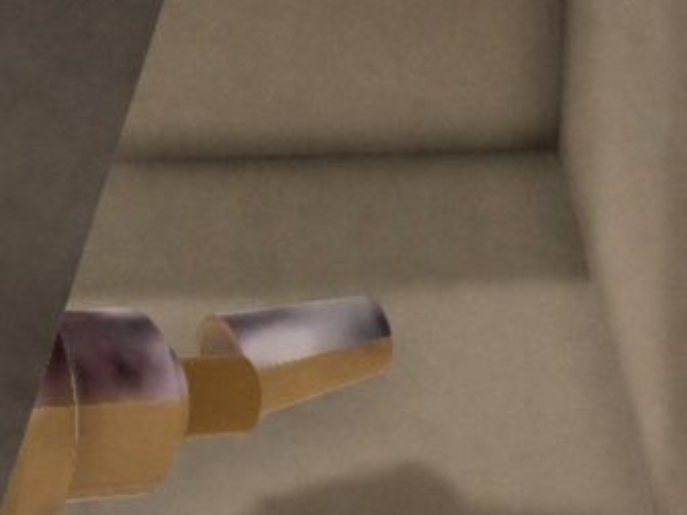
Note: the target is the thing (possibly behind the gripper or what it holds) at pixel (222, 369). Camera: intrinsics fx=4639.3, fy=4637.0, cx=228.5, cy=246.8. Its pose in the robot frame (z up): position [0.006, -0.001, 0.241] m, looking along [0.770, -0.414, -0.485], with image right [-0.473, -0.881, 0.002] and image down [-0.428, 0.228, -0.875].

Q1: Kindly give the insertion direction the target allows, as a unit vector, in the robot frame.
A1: [0.00, -1.00, -0.03]

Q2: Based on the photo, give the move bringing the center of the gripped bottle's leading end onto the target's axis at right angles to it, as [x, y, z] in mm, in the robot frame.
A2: [5.1, 0.0, -0.2]

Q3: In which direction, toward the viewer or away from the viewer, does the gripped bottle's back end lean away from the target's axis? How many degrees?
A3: Toward, 6°

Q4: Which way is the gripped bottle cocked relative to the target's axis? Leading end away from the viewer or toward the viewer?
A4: Away

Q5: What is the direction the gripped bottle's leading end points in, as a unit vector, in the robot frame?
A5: [0.01, -0.98, -0.21]

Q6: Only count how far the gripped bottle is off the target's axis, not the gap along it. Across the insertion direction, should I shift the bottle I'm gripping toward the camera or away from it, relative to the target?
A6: I should shift it away from the camera.

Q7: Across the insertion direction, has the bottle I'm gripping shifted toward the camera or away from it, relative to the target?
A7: It has shifted toward the camera.

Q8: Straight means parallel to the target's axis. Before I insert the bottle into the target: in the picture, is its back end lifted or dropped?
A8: Lifted

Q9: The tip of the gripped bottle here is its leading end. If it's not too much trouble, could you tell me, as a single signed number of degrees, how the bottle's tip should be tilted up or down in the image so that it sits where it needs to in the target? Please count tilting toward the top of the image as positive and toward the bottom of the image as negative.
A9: +8°
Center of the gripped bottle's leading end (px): [240, 394]
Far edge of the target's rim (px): [203, 374]
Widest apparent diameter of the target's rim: 92 px
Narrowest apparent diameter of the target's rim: 39 px
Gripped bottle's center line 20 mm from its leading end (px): [53, 407]
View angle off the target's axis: 65°
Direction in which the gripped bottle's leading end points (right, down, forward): [0.86, -0.05, 0.51]
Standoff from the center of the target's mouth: 1 mm
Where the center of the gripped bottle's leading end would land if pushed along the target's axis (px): [248, 392]
